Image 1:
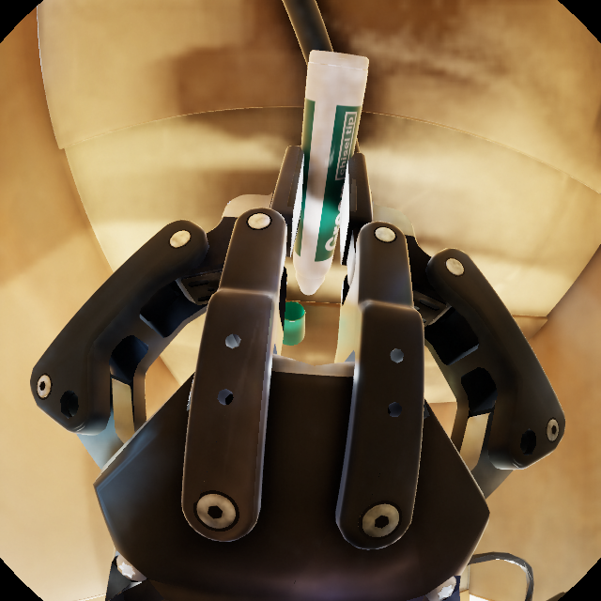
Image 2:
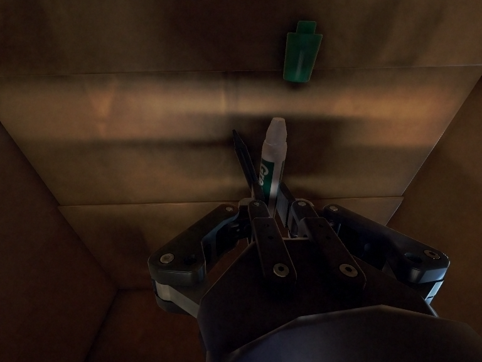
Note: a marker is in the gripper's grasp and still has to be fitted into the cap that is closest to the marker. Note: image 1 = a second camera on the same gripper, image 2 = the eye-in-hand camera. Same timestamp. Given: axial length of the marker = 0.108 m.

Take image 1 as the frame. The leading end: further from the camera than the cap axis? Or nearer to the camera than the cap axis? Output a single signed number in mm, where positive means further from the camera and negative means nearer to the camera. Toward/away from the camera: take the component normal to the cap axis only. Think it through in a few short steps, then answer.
Image 1: leading end at [308, 289], cap at [291, 310]
Image 2: leading end at [278, 118], cap at [295, 79]
Let g be the gap along the axis, d the offset away from image 1's camera, and s the offset to the right in image 1
s ≈ 7.9 mm
In image 1 it looks 11.9 mm out along the axis: 0.66 g + 0.75 d - 0.03 s = 11.9
In image 2 it looks 24.7 mm out along the axis: 0.99 g - 0.17 d + 0.05 s = 24.7
Solving: g = 23.7 mm, d = -4.7 mm
Answer: -4.7
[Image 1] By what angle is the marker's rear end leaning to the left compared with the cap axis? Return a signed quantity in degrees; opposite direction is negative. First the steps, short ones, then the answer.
Leading end at [308, 289]
50 mm back along its center line: [319, 206]
If it were straight, that would be at [319, 200]
The difference has a component of 0.0 px to the left
At about 2.52 px/mm, that's 0.0 / 2.52 = 0.0 mm
Its rear end leans asin(0.0 / 50) = 0° that way
Answer: 0
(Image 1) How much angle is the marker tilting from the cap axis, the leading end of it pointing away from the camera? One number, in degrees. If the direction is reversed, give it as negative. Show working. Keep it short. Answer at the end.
Leading end at [308, 289]
50 mm back along its center line: [319, 206]
If it were straight, that would be at [319, 200]
The difference has a component of 5.6 px nearer to the camera
At about 1.07 px/mm, that's 5.6 / 1.07 = 5.2 mm
Its rear end leans asin(5.2 / 50) = 6° that way, so its leading end points further from the camera
Answer: 6
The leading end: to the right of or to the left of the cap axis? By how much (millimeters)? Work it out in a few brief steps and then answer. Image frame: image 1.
Leading end at [308, 289], cap at [291, 310]
Gap along the axis ≈ 23.8 mm
Pushed straight in, it lands at [304, 318]
Its miss has a component of 13.4 px to the right
Scale that way ≈ 1.7 px/mm
Offset = 13.4 / 1.7 = 7.9 mm
Answer: Right, 7.9 mm
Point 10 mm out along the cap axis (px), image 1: [292, 299]
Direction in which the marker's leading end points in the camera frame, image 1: [-0.07, 0.61, 0.79]
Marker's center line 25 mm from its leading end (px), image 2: [273, 152]
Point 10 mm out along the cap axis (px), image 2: [292, 96]
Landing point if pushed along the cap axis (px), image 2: [285, 80]
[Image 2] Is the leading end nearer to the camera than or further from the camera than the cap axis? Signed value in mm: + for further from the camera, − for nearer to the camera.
-6.7
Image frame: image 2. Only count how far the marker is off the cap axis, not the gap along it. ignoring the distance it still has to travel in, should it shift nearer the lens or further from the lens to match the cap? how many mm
further from the lens, 6.7 mm
